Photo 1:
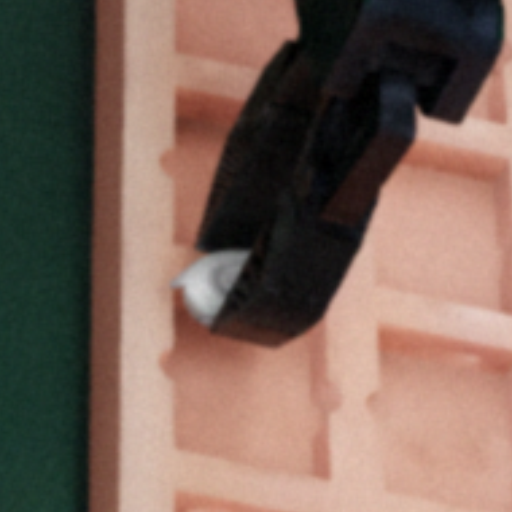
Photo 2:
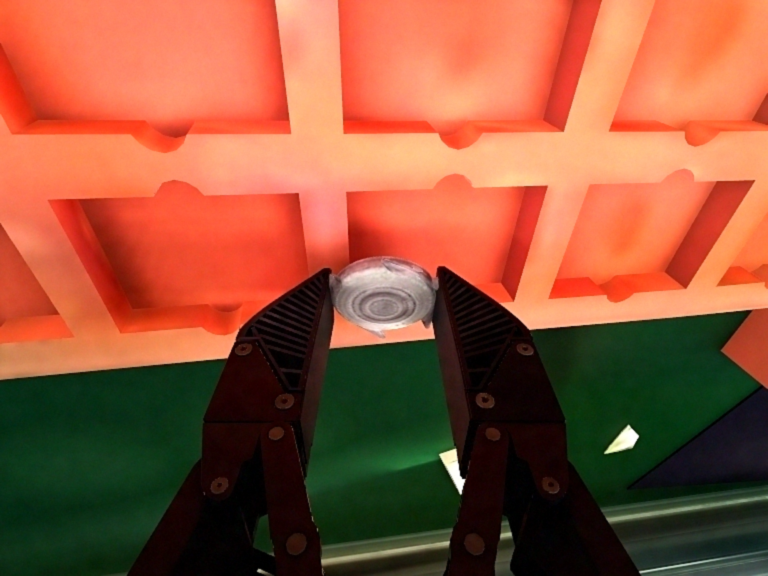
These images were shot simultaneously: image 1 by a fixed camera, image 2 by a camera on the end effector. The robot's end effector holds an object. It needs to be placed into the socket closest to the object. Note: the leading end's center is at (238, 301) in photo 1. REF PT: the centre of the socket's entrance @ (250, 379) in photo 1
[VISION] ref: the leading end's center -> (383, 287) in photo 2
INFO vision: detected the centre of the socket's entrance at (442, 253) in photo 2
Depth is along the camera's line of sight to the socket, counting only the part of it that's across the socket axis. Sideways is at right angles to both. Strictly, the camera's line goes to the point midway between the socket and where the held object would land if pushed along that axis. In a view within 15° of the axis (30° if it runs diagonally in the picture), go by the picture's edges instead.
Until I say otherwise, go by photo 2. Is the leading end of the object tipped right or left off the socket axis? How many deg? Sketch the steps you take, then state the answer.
Leading end at (383, 287)
10 mm back along its center line: (383, 307)
If it were straight, that would be at (388, 302)
The difference has a component of 6.1 px left
At about 2.51 px/mm, that's 6.1 / 2.51 = 2.4 mm
Its tail end leans asin(2.4 / 10) = 14° that way, so its leading end points right
Final answer: 14° right

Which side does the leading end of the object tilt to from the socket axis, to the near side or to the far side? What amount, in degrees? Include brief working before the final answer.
Leading end at (383, 287)
10 mm back along its center line: (383, 307)
If it were straight, that would be at (388, 302)
The difference has a component of 3.6 px to the far side
At about 1.93 px/mm, that's 3.6 / 1.93 = 1.9 mm
Its tail end leans asin(1.9 / 10) = 11° that way, so its leading end points to the near side
Final answer: 11° to the near side
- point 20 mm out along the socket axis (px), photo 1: (271, 346)
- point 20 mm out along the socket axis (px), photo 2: (456, 280)
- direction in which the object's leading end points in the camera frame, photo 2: [0.00, -0.79, 0.61]
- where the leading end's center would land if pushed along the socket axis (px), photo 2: (379, 273)
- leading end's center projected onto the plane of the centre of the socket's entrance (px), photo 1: (228, 317)
